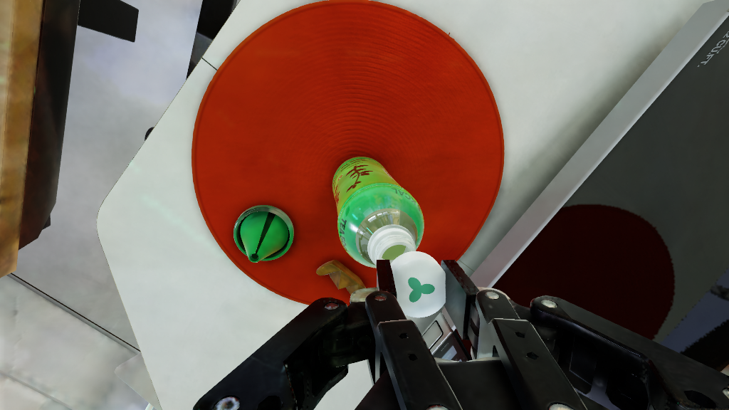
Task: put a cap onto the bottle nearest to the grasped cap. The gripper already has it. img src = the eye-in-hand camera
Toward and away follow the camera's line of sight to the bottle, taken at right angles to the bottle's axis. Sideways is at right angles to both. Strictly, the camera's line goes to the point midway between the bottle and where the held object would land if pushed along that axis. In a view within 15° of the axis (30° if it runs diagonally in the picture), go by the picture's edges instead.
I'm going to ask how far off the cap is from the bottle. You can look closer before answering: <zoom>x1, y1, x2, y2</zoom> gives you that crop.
<zoom>320, 210, 450, 340</zoom>
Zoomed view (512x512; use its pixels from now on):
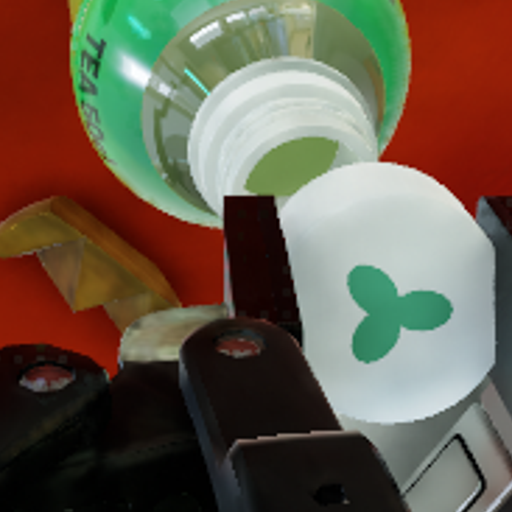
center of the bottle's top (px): [307, 197]
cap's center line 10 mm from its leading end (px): [383, 294]
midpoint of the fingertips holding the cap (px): [378, 267]
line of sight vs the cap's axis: 21 degrees
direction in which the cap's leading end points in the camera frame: [-0.02, -0.11, 0.99]

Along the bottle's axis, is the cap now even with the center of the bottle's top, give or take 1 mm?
no
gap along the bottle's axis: 27.8 mm
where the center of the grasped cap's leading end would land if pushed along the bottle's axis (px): [322, 177]

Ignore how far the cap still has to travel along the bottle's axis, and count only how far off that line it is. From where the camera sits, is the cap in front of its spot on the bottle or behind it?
in front

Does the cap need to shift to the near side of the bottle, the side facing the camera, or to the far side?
far

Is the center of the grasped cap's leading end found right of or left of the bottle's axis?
right

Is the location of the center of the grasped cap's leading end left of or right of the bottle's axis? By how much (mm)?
3.6 mm right

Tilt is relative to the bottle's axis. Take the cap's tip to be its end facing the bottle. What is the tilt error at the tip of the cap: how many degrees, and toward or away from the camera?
13° away from the camera

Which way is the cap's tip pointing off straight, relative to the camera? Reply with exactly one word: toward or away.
away

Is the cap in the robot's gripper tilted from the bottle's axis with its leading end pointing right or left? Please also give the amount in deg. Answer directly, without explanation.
1 degree right
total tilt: 13 degrees
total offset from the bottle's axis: 4.2 mm
